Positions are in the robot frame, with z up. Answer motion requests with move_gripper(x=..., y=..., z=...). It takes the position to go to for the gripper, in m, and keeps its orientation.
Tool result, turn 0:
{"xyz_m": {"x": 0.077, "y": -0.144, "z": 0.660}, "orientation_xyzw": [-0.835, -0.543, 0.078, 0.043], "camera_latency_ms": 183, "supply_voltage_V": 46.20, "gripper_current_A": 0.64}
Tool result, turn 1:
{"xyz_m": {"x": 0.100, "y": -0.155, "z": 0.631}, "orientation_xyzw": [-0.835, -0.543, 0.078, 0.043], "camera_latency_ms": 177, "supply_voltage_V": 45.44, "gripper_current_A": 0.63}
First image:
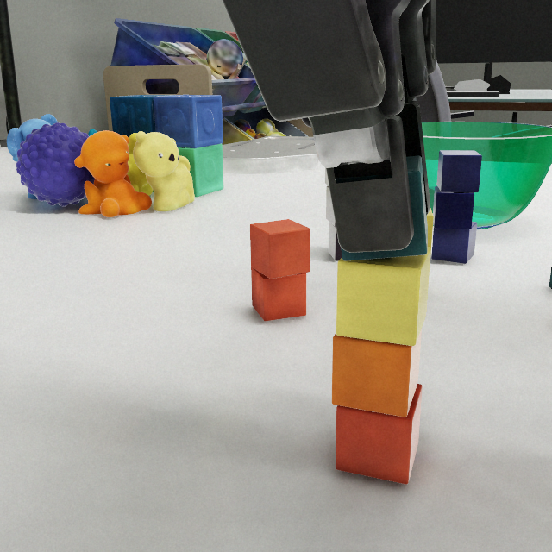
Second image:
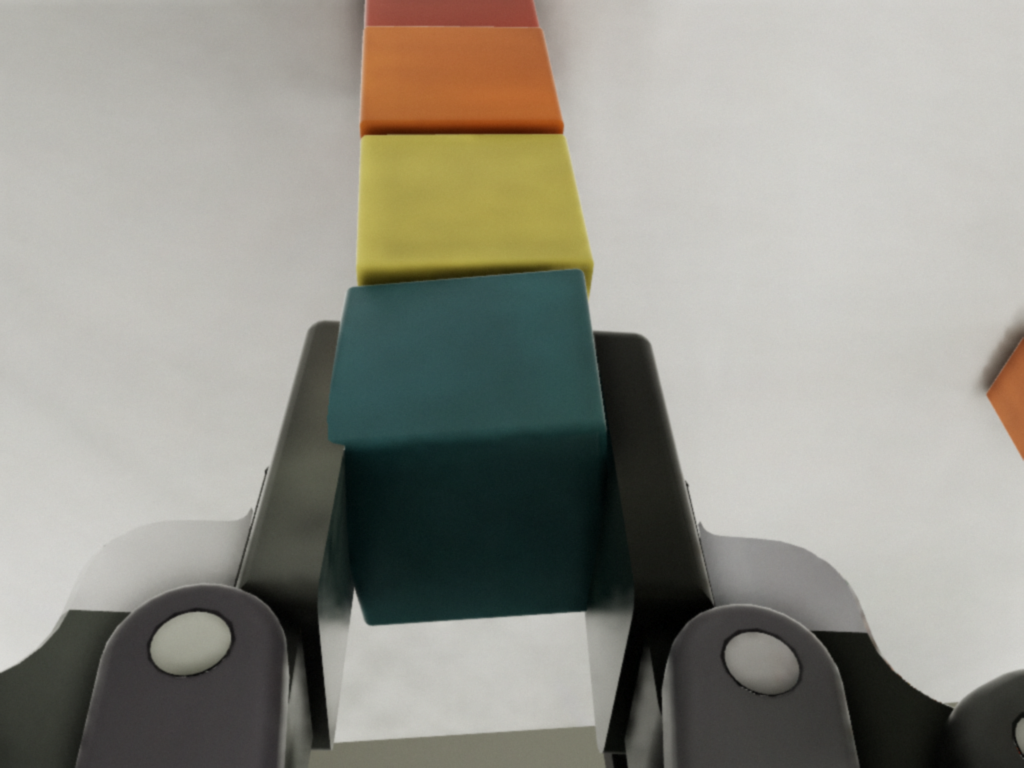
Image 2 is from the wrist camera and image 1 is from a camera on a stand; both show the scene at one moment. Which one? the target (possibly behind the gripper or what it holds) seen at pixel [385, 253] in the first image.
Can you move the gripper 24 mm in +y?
move_gripper(x=0.100, y=-0.131, z=0.631)

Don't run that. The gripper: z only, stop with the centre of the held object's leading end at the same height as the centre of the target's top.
move_gripper(x=0.100, y=-0.155, z=0.628)

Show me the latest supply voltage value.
45.44 V
